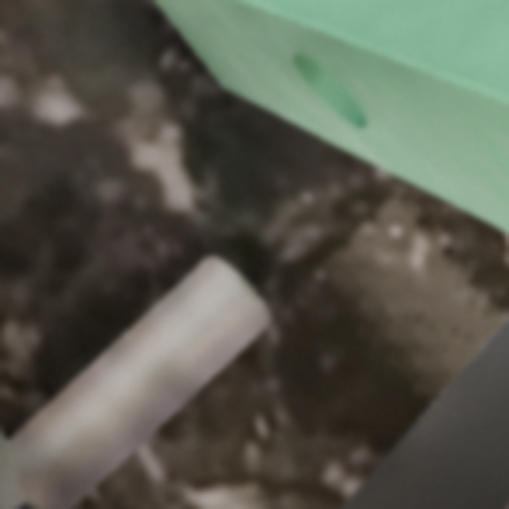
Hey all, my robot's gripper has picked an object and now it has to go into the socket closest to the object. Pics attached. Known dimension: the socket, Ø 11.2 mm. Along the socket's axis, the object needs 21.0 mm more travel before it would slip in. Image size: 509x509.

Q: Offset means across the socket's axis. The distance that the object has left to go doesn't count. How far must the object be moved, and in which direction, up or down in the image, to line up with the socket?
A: 9.1 mm up
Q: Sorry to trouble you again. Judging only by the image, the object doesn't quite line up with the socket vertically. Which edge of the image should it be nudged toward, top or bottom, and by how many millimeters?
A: Top, 9.1 mm
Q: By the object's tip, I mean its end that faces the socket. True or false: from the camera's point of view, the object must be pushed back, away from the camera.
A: False
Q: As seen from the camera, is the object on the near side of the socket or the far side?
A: far
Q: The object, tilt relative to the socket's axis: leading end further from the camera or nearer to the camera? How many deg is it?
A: further, 2 degrees
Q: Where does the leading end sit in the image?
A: (244, 285)
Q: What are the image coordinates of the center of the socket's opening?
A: (329, 91)
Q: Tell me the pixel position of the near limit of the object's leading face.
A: (249, 281)
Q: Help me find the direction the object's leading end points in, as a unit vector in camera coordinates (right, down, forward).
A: [0.75, -0.66, 0.12]
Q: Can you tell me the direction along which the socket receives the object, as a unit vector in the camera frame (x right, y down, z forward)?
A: [0.73, -0.68, 0.09]
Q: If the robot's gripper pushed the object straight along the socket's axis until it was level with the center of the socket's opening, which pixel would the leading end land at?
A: (373, 161)
